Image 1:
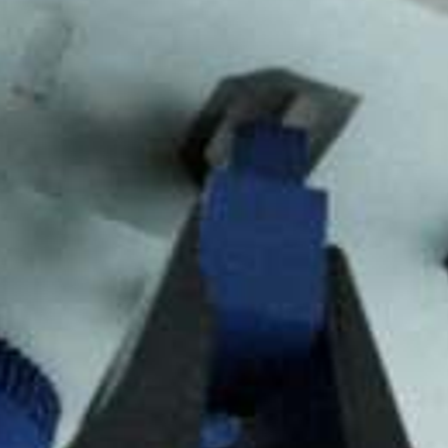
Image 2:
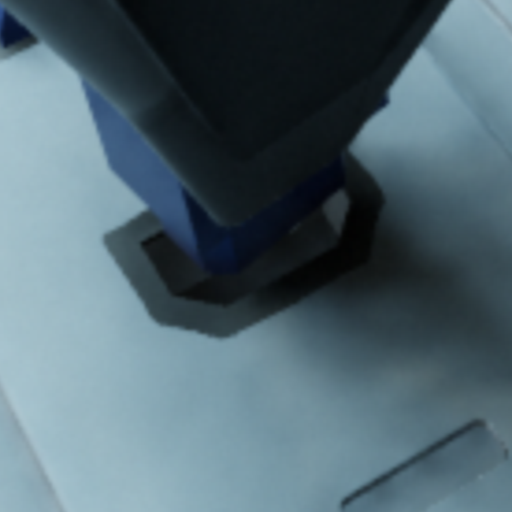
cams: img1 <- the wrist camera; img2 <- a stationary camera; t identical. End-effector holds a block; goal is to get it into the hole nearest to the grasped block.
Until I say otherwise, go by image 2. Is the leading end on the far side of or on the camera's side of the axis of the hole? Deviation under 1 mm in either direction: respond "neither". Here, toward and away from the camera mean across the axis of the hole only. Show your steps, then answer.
Image 2: leading end at [263, 200], hole at [254, 234]
Image 1: leading end at [257, 170], hole at [259, 141]
Let g be the gap along the axis, d the offset away from image 2's camera, and s the offset to the right in image 2
s ≈ 1.3 mm
In image 2 it looks 2.7 mm out along the axis: 0.52 g + 0.85 d - 0.01 s = 2.7
In image 1 it looks 0.3 mm across the axis (right is positive): 0.78 d - 0.63 s = 0.3
Solving: g = 2.9 mm, d = 1.4 mm
Final answer: Far side

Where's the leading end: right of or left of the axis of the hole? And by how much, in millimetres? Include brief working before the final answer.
Leading end at [263, 200], hole at [254, 234]
Gap along the axis ≈ 2.9 mm
Pushed straight in, it lands at [266, 218]
Its miss has a component of 14.8 px right
Scale that way ≈ 11.14 px/mm
Offset = 14.8 / 11.14 = 1.3 mm
Final answer: 1.3 mm right
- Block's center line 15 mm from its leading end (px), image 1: [245, 273]
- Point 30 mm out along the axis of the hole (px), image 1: [230, 361]
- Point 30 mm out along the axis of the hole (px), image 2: [214, 29]
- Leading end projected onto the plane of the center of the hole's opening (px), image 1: [260, 152]

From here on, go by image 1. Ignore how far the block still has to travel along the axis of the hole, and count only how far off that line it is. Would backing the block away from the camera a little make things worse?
Yes

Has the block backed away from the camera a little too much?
Yes
